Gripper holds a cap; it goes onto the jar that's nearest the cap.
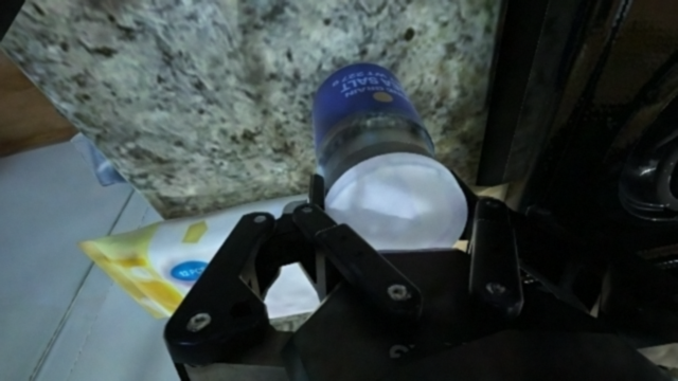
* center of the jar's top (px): (382, 188)
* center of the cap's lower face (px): (390, 213)
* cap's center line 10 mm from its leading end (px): (394, 227)
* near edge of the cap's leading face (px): (372, 155)
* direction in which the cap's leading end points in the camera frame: [-0.05, -0.56, 0.82]
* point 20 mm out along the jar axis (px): (391, 218)
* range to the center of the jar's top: 15.4 cm
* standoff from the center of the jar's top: 14.8 mm
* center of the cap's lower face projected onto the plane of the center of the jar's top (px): (383, 192)
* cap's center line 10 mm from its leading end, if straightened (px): (395, 229)
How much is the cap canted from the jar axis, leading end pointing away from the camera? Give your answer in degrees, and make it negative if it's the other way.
10
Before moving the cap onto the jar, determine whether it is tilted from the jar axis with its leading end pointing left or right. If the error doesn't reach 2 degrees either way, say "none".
none
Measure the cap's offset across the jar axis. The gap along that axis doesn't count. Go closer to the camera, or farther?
Closer.
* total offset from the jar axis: 2.9 mm
